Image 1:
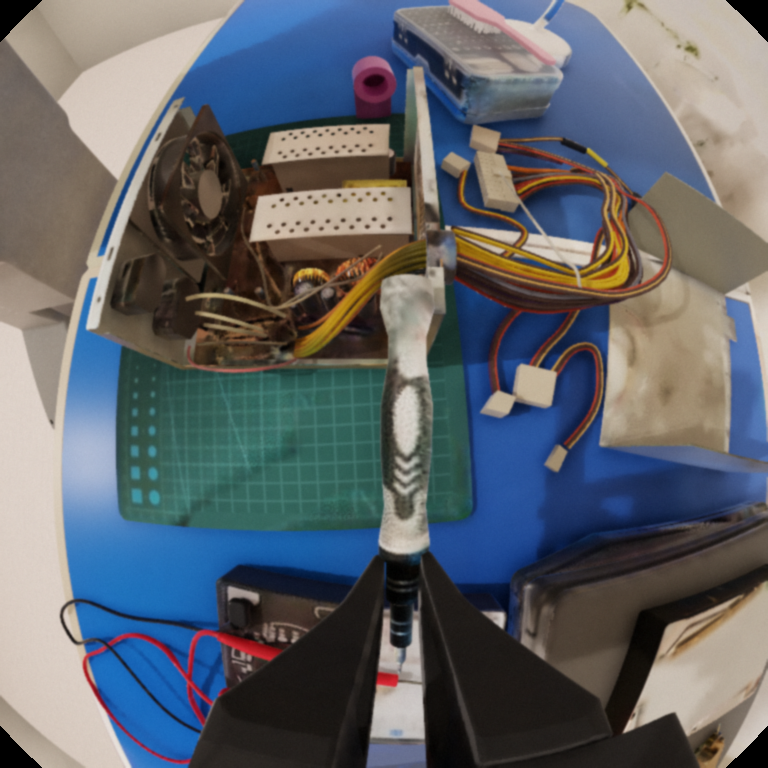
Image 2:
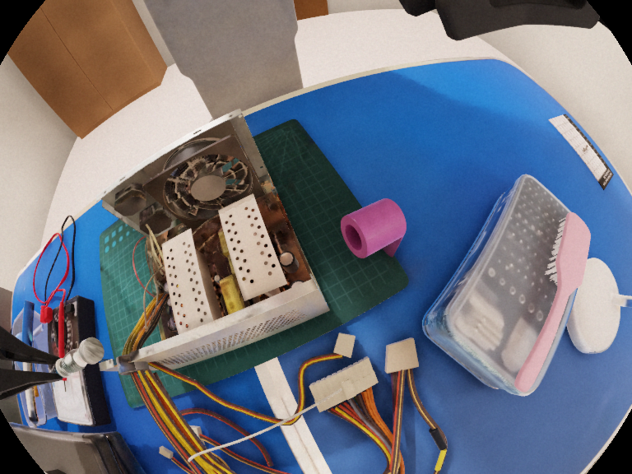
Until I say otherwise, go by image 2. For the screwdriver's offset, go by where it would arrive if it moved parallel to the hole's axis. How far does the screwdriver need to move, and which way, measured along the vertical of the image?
4.5 mm toward the bottom
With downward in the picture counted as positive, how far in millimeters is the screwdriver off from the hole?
-4.5 mm
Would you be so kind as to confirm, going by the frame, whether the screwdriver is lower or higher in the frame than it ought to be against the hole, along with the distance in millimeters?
Higher, 4.5 mm
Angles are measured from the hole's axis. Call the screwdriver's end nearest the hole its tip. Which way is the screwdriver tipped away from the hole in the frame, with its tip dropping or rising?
rising
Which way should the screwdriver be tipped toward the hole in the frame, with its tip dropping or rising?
dropping
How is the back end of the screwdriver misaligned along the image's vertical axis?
Tilted down
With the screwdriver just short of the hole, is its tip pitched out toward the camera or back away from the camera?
Out toward the camera
